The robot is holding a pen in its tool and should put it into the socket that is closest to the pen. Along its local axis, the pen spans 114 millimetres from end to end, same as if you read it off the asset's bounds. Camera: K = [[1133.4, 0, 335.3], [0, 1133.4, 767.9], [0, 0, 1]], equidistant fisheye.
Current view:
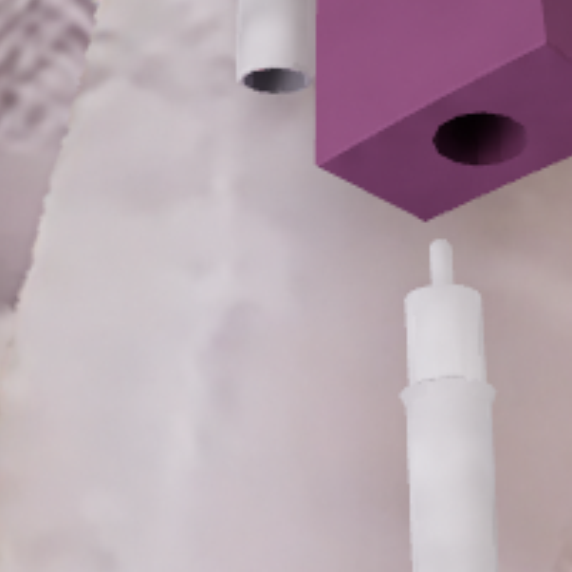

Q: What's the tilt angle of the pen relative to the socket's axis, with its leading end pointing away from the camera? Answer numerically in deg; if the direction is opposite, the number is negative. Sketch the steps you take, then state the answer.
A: If it were straight, the pen would be seen about 60° from end-on
It's seen about 64° from end-on
Its tail end leans 64 - 60 = 4° further from the camera, so its leading end points nearer to the camera
Final answer: -4
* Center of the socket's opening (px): (480, 139)
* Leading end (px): (440, 239)
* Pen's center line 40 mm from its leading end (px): (454, 542)
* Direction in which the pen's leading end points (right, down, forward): [-0.03, -1.00, -0.01]
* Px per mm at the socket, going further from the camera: 4.2
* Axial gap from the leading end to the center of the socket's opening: 15.3 mm
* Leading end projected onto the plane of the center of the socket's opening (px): (436, 144)
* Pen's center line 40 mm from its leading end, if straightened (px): (448, 536)
